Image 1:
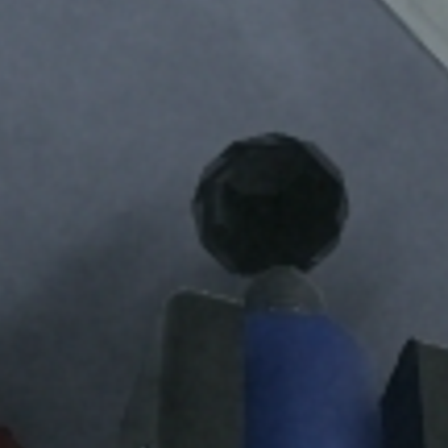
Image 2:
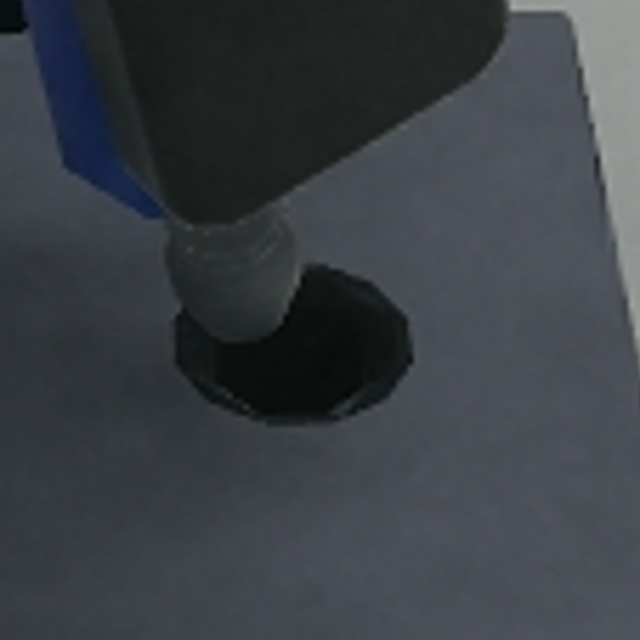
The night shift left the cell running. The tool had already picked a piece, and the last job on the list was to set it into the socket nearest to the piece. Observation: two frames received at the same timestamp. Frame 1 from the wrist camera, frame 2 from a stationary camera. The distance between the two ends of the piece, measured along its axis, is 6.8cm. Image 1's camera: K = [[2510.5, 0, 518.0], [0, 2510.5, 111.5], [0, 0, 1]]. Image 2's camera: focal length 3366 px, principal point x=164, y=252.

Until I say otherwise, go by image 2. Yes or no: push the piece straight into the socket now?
No. Tilt the piece's back end 9° to the right and 7° further from the camera, pivoting on its leading end. Move the piece 3.0 mm to the right and 4.9 mm further from the camera. Then guide it straight in.
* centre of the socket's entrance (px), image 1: x=271, y=208
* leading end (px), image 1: x=281, y=286
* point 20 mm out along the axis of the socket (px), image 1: x=283, y=275
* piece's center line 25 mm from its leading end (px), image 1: x=285, y=433
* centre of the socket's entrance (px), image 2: x=292, y=341
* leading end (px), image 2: x=244, y=314
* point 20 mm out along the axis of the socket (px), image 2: x=305, y=97
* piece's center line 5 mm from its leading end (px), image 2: x=233, y=260
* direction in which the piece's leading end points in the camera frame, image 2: [0.15, 0.65, 0.74]
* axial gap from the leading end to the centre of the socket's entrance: 6.7 mm
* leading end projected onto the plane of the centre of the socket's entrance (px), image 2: x=241, y=393
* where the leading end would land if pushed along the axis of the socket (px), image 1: x=277, y=263
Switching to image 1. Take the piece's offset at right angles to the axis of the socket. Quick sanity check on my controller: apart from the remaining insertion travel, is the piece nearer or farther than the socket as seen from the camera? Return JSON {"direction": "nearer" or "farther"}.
{"direction": "farther"}
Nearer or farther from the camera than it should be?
farther
